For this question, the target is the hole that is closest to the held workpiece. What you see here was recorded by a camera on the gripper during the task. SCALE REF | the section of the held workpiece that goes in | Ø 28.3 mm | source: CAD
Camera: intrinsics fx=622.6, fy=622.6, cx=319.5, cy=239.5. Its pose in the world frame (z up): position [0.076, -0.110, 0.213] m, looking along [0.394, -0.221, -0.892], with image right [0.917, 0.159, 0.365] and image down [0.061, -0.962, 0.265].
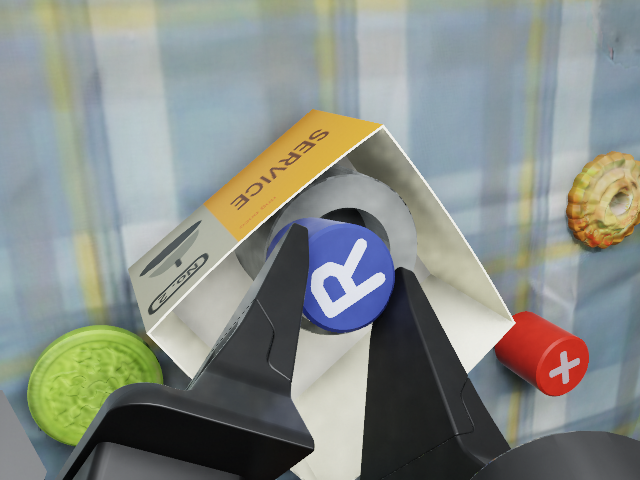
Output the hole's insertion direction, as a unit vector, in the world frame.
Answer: [0.00, 0.00, -1.00]
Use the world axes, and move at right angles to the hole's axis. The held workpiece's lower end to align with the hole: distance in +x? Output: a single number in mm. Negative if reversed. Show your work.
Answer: Move right ≈ 13.5 mm, along [0.99, 0.17, 0.00]
Move down in the image ≈ 1.3 mm, along [0.17, -0.99, 0.00]
x: 13.5 × 0.99 + 1.3 × 0.17 = 13.6 mm
So: 13.6
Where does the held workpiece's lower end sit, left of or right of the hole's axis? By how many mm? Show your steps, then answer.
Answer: Leading end at [310, 264], hole at [344, 257]
Gap along the axis ≈ 5.6 mm
Pushed straight in, it lands at [304, 258]
Its miss has a component of 41.0 px left
Scale that way ≈ 3.03 px/mm
Offset = 41.0 / 3.03 = 13.5 mm
So: 13.5 mm left
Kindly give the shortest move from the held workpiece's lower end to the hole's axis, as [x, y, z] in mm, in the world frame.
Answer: [13.5, 1.0, 0.0]
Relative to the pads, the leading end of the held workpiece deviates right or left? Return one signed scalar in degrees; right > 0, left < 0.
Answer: 0
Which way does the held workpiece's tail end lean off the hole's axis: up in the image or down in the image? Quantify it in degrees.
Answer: 10° up
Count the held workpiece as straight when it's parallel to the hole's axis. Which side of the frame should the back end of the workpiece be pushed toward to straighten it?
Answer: Right
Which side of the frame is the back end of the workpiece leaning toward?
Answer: Left
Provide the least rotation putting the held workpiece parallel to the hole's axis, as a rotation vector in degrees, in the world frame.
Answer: [10, 4, 0]
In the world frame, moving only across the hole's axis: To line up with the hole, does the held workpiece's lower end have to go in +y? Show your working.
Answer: Move right ≈ 13.5 mm, along [0.99, 0.17, 0.00]
Move down in the image ≈ 1.3 mm, along [0.17, -0.99, 0.00]
y: 13.5 × 0.17 + 1.3 × -0.99 = 1.0 mm
So: Yes
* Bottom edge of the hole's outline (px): [344, 306]
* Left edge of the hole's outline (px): [295, 264]
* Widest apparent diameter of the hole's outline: 102 px
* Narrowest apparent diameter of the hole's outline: 90 px
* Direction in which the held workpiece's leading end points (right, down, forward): [-0.32, -0.10, 0.94]
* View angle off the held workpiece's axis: 20°
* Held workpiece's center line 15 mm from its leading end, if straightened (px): [329, 280]
